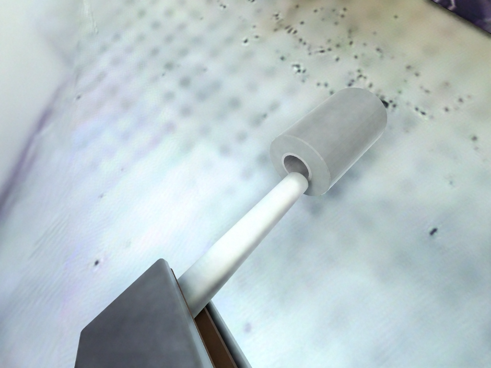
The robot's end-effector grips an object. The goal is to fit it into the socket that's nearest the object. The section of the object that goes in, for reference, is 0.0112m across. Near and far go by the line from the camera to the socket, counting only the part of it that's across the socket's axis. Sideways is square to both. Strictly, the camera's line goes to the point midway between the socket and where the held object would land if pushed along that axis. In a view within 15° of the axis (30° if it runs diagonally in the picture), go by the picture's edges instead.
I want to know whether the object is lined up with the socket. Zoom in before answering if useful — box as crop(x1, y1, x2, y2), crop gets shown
crop(210, 130, 340, 260)
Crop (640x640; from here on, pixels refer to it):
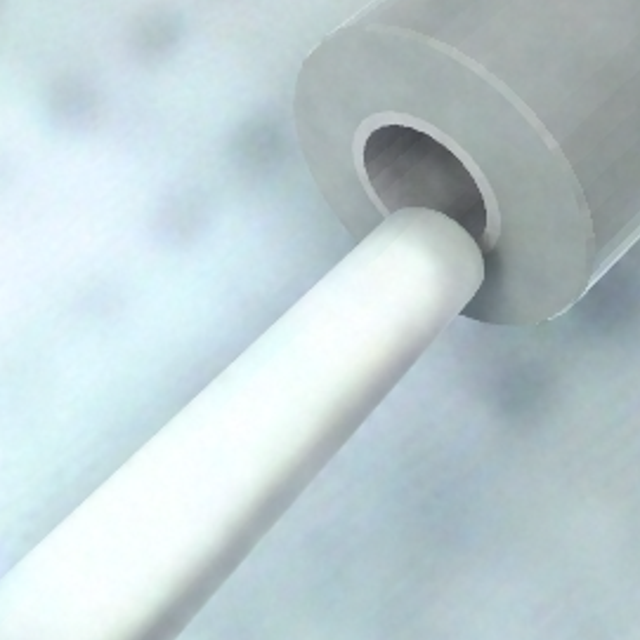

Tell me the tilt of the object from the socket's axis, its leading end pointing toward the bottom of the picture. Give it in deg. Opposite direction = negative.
-3.4

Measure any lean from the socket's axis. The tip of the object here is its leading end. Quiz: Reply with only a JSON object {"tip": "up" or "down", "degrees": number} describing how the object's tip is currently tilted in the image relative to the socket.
{"tip": "up", "degrees": 3.4}

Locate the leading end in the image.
[442, 242]

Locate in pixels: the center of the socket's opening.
[421, 188]

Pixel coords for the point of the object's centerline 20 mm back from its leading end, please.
[296, 396]

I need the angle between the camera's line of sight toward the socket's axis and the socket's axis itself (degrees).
56.6°

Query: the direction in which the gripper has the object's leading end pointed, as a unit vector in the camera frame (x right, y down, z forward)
[0.70, -0.64, 0.32]

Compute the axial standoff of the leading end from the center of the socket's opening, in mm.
1.4 mm

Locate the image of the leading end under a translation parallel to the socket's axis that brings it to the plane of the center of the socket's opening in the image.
[452, 233]

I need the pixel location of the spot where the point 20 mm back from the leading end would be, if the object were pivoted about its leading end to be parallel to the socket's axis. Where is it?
[285, 385]
